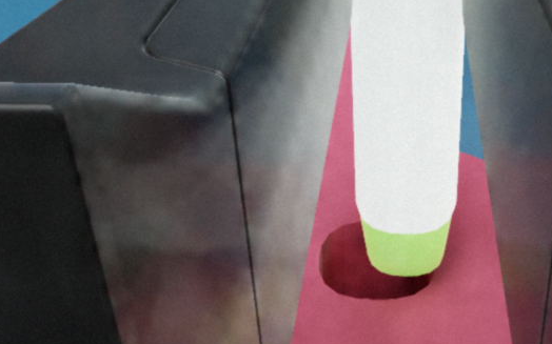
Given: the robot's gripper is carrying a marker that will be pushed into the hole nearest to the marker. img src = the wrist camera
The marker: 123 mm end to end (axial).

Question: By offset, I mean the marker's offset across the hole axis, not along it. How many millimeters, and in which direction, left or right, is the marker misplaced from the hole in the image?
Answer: 3.4 mm, right

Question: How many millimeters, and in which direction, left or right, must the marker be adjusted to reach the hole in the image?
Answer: 3.4 mm, left

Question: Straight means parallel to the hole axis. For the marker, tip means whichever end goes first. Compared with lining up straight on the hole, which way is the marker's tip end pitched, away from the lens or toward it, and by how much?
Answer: Away from the lens, 8.7°

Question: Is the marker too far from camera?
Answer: No

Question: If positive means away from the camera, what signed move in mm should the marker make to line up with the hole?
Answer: +1.9 mm
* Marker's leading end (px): [405, 251]
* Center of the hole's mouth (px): [377, 258]
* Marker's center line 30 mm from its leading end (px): [407, 67]
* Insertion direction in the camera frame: [0.01, 0.79, 0.61]
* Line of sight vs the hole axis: 47.9°
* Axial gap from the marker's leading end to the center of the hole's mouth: 3.0 mm
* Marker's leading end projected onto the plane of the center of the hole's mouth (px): [405, 269]
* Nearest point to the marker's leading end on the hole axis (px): [377, 240]
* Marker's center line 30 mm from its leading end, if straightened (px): [406, 40]
